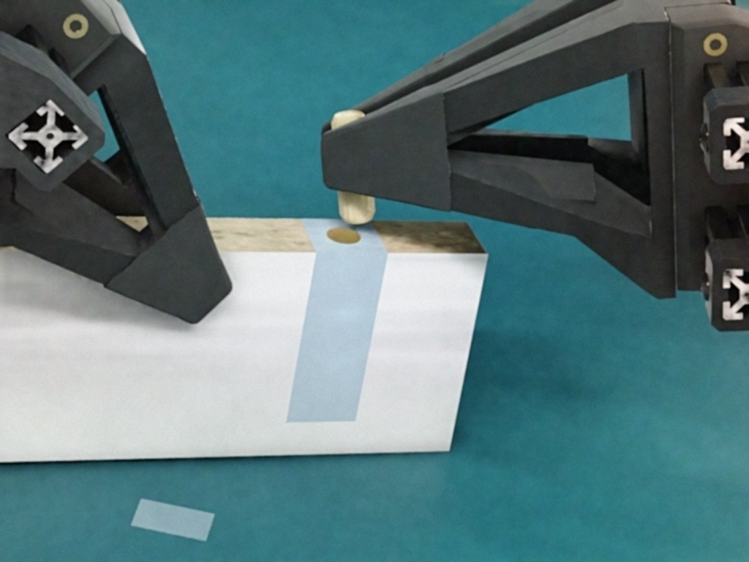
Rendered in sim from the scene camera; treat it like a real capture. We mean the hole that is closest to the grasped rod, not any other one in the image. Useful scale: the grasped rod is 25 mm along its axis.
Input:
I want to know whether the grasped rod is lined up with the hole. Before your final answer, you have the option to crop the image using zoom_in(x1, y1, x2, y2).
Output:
zoom_in(270, 60, 490, 280)
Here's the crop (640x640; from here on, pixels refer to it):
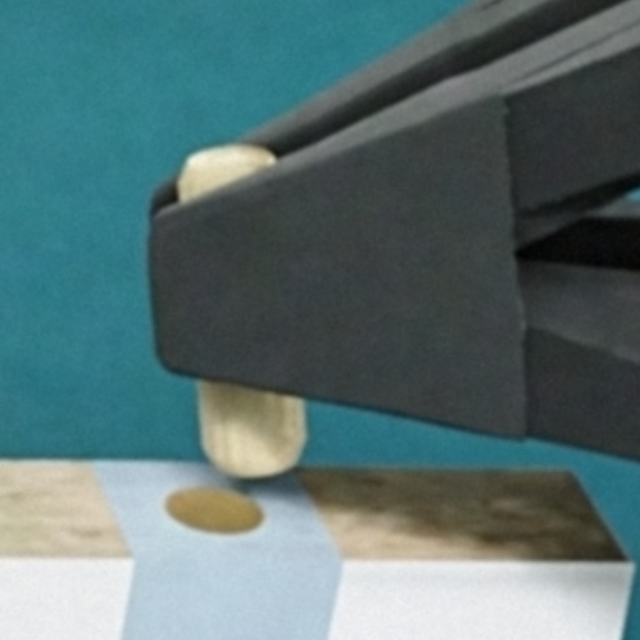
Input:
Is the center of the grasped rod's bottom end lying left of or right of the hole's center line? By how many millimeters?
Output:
2.7 mm right
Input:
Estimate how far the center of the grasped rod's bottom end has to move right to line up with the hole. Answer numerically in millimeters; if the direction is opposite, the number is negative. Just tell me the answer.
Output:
-2.7
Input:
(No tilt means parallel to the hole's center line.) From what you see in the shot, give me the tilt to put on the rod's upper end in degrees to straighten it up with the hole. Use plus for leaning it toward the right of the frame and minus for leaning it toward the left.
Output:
13°
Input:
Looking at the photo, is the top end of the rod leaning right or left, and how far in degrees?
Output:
Left, 13°
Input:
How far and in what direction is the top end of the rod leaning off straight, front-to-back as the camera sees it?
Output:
6° away from the camera
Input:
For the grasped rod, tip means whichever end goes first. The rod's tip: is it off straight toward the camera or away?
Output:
Toward, by 6°.
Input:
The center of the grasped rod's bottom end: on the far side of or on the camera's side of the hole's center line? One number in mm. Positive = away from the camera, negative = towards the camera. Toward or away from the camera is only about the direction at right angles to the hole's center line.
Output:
3.9
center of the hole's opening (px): [214, 511]
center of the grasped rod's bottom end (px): [256, 461]
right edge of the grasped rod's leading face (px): [306, 458]
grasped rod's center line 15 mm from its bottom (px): [239, 280]
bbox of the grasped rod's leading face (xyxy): [205, 444, 306, 478]
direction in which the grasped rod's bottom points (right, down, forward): [0.08, 0.93, 0.36]
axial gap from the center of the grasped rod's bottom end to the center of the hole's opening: 2.9 mm
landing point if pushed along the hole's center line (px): [251, 494]
